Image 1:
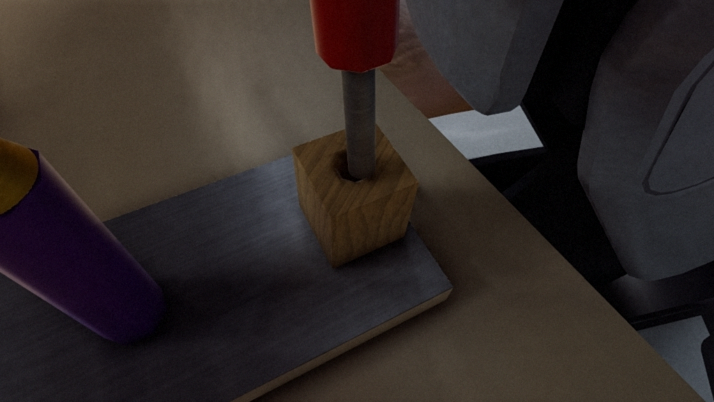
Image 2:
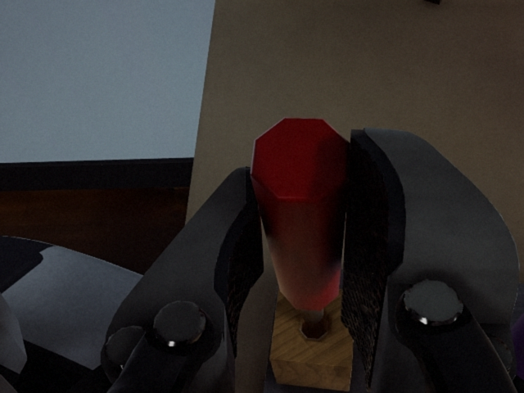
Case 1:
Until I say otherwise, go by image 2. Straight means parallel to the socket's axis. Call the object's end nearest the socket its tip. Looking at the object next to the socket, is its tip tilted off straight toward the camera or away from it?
Its tip is tilted off away from the camera.
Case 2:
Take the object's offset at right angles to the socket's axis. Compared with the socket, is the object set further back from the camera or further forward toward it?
Further back
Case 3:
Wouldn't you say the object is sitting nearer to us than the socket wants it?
No
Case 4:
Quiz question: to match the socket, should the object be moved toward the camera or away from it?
Toward it
